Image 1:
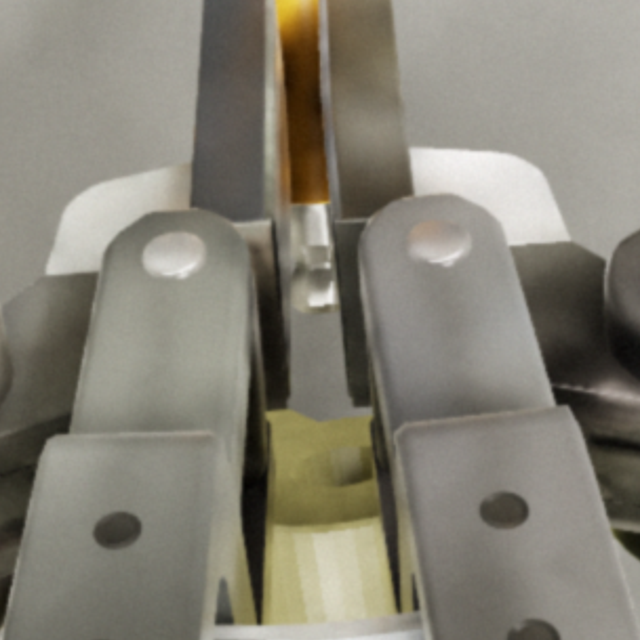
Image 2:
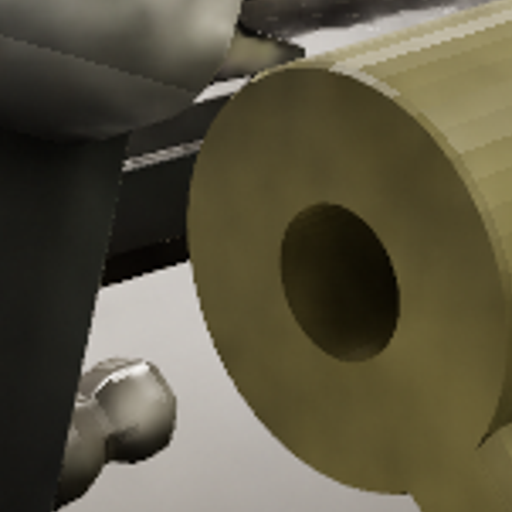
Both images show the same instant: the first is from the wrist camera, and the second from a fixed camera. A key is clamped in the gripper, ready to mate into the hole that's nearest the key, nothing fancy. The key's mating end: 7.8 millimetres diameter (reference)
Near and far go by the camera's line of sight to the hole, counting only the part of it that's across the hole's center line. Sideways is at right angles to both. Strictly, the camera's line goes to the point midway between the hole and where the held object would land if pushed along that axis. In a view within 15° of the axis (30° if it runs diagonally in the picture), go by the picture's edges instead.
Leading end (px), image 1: (322, 310)
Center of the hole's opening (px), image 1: (342, 466)
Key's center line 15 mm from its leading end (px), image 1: (310, 164)
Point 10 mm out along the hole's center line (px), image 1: (327, 372)
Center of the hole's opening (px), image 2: (338, 283)
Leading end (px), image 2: (153, 394)
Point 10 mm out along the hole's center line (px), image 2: (224, 330)
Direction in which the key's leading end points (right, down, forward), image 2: [0.63, -0.30, 0.72]
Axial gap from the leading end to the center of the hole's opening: 15.9 mm
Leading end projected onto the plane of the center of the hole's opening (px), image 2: (340, 313)
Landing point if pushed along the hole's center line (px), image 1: (346, 458)
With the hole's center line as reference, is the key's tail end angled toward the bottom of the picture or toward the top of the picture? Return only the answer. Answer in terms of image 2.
Down
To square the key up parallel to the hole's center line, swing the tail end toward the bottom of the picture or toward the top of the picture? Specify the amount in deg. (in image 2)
Up, 4°
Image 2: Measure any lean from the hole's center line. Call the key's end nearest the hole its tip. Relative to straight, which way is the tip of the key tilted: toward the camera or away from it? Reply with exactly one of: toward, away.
toward
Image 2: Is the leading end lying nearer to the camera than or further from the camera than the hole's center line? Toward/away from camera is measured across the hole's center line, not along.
Further
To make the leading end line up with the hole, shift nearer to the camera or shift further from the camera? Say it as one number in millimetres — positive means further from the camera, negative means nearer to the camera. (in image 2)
-0.9
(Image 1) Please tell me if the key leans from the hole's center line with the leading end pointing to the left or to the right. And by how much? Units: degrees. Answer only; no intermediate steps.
Left, 5°
